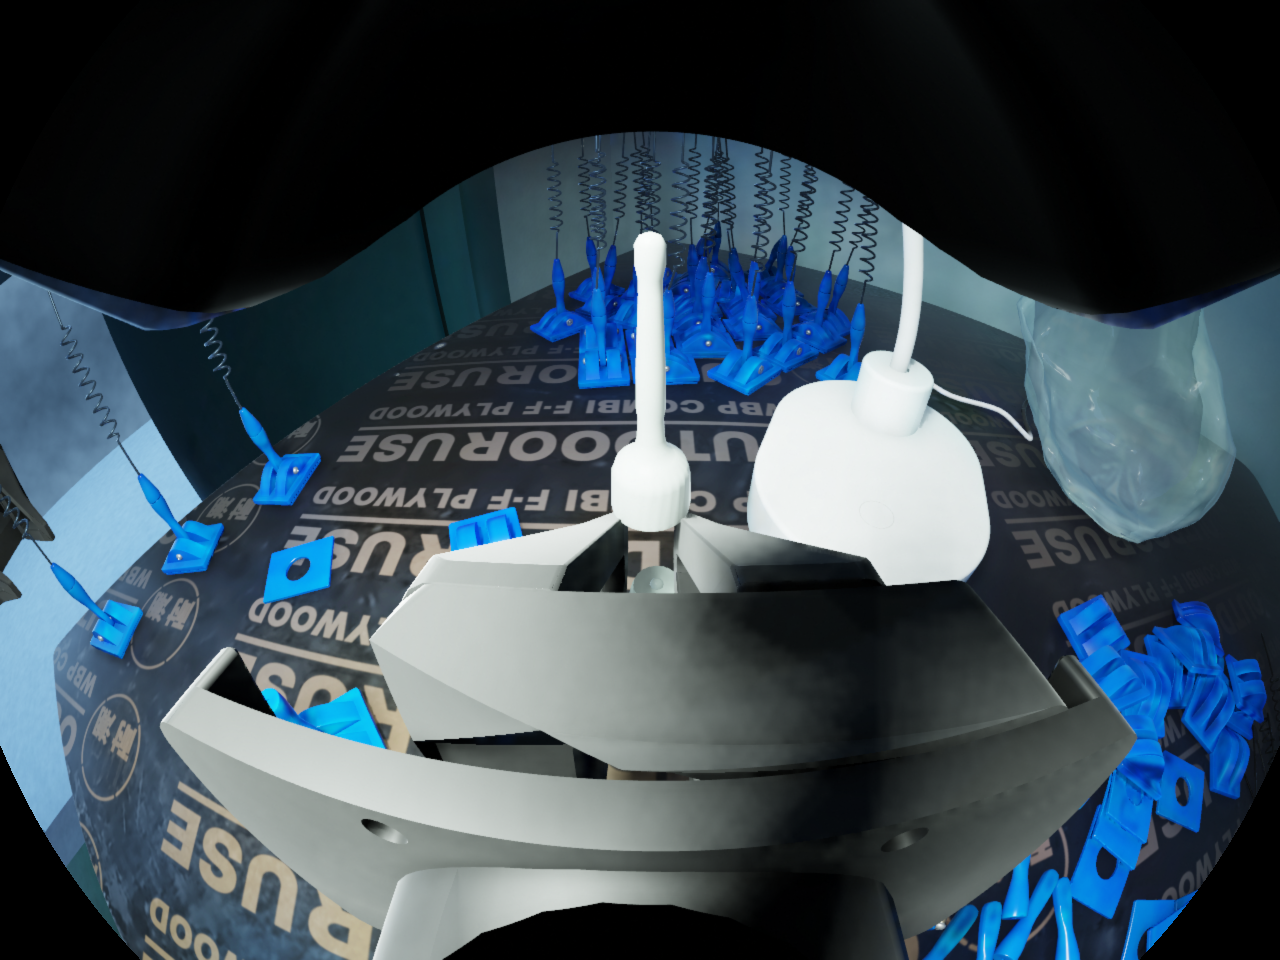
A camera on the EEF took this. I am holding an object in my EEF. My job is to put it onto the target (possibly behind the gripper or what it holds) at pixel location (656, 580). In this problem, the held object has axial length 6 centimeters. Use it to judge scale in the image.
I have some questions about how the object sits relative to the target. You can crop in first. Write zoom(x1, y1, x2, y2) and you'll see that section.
zoom(510, 420, 750, 660)
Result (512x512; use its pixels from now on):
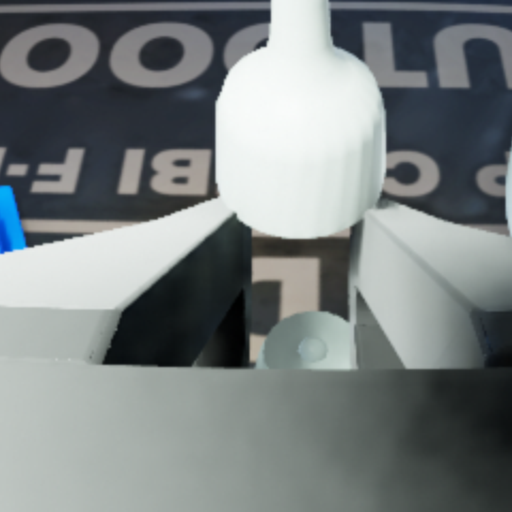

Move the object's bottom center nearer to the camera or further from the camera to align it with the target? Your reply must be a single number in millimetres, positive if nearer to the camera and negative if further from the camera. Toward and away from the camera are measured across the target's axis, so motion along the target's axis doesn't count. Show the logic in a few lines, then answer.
Bottom at [300, 176], target at [313, 343]
Gap along the axis ≈ 33.7 mm
Pushed straight on, it lands at [300, 355]
Its miss has a component of 12.6 px nearer to the camera
Scale that way ≈ 6.11 px/mm
Offset = 12.6 / 6.11 = 2.1 mm
=> -2.1

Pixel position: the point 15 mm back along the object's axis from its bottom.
[300, 69]

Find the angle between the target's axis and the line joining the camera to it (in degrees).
35

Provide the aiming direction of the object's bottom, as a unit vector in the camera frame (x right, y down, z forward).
[0.01, 0.74, 0.68]
